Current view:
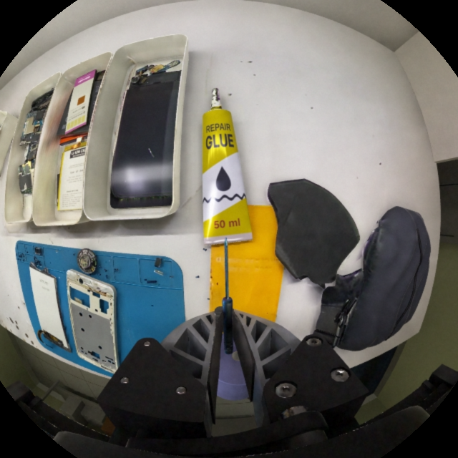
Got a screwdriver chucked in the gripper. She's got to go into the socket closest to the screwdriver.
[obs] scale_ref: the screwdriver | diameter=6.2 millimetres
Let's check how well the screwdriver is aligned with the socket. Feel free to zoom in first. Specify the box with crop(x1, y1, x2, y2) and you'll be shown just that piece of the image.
crop(180, 300, 280, 400)
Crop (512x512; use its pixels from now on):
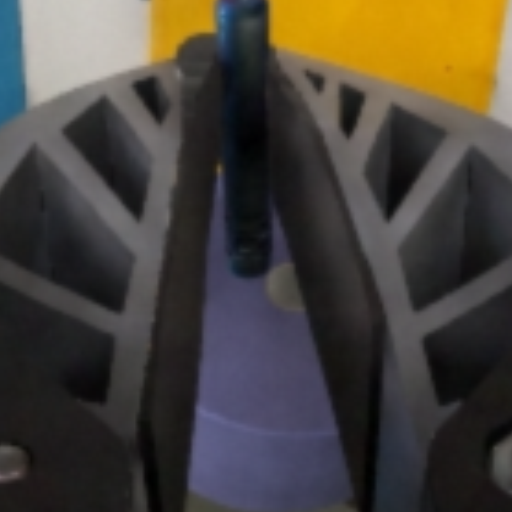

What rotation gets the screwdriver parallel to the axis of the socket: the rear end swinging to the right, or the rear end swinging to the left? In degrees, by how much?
right, 5 degrees

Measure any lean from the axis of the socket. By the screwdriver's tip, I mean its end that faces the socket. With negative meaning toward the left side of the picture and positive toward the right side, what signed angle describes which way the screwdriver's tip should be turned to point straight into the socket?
-5°

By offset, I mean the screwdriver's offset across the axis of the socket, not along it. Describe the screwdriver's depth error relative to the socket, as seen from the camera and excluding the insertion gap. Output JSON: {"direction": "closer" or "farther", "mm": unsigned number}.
{"direction": "closer", "mm": 2.6}

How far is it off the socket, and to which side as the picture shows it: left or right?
6.6 mm to the left

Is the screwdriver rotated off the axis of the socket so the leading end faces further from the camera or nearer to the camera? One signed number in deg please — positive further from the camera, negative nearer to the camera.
-10

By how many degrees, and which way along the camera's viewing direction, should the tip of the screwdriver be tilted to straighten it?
10° away from the camera

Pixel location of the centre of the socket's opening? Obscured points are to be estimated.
(295, 286)

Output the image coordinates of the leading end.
(249, 265)

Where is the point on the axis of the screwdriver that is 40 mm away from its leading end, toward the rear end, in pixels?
(242, 30)

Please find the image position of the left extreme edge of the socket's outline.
(268, 283)

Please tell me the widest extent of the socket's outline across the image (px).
53 px

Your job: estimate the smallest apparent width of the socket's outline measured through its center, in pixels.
42 px

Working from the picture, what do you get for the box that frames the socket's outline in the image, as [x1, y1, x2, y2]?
[268, 265, 321, 307]

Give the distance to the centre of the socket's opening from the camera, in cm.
14.8 cm

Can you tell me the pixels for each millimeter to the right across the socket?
7.1

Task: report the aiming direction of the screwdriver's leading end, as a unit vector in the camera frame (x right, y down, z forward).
[0.02, 0.98, 0.17]

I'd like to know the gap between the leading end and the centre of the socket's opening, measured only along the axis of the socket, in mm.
8.5 mm

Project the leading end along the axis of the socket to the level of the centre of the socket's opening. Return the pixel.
(246, 295)

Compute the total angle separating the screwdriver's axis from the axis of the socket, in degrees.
11 degrees
